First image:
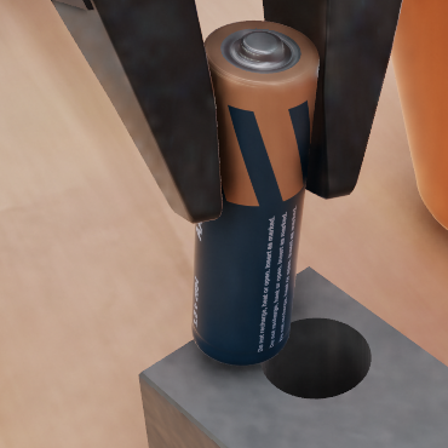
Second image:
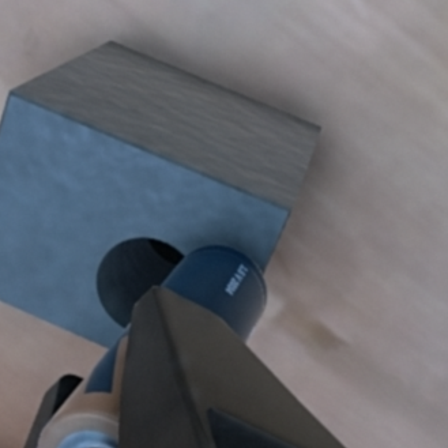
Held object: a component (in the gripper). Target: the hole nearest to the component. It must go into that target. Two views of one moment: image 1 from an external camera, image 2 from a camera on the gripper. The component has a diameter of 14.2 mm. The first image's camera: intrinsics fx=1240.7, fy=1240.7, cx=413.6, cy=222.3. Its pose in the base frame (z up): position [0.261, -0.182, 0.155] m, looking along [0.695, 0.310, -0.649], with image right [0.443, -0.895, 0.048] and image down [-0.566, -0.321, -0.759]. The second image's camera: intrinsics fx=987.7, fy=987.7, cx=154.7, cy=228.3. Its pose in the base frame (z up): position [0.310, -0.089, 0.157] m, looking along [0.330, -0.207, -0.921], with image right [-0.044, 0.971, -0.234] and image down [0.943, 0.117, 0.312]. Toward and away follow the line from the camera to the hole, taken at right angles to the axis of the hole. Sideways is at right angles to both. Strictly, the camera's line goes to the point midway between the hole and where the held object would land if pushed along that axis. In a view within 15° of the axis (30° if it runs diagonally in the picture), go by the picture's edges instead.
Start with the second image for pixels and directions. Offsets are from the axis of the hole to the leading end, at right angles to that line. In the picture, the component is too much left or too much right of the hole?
Too much right
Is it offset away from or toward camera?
Toward
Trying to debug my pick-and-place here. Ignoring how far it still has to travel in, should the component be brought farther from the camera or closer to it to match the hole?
Farther
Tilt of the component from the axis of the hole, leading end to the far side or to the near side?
Near side
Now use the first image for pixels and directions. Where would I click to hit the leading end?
[240, 331]
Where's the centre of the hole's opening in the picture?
[316, 357]
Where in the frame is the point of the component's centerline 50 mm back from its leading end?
[261, 43]
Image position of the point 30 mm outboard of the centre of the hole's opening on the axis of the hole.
[315, 196]
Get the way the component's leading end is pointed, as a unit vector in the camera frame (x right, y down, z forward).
[-0.14, 0.75, 0.65]
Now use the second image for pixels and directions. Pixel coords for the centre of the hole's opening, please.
[146, 287]
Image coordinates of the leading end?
[221, 288]
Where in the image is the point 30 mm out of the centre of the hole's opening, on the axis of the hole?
[88, 376]
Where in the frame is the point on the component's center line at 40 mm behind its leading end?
[127, 427]
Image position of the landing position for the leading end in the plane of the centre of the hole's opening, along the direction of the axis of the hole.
[222, 285]
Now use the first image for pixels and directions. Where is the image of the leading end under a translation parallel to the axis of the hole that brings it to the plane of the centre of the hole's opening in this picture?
[241, 337]
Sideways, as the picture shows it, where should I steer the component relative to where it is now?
Further right
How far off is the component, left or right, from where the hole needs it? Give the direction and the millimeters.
11 mm left
